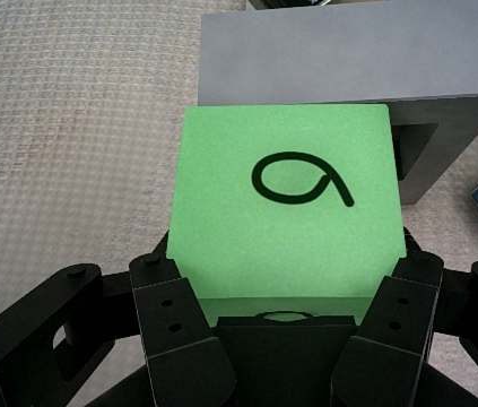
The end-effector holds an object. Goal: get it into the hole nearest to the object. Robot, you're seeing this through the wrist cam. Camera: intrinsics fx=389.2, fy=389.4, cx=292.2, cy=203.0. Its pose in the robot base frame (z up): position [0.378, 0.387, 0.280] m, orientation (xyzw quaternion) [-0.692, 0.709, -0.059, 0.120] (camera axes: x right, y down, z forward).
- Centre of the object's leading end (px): [287, 156]
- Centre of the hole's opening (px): [340, 160]
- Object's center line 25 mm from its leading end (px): [286, 209]
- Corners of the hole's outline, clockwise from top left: [249, 133], [440, 122], [403, 180], [273, 186]
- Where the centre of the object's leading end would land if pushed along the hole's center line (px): [286, 141]
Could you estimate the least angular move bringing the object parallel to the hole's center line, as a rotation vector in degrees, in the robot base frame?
[0, -11, 0]
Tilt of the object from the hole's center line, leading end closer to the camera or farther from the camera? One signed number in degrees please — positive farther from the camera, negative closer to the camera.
11
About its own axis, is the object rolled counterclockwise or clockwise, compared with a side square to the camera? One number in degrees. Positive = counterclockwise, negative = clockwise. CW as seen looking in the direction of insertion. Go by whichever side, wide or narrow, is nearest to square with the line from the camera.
1
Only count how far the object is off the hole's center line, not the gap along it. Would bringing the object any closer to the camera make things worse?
Yes
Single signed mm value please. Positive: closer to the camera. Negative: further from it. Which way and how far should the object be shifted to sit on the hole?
-26
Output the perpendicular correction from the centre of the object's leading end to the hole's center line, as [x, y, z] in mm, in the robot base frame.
[0.2, -23.6, -26.4]
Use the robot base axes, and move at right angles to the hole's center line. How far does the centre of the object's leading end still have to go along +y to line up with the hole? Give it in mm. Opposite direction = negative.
-24
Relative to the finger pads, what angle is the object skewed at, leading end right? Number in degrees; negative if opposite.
0
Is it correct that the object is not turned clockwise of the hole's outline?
No
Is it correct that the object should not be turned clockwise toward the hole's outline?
Yes
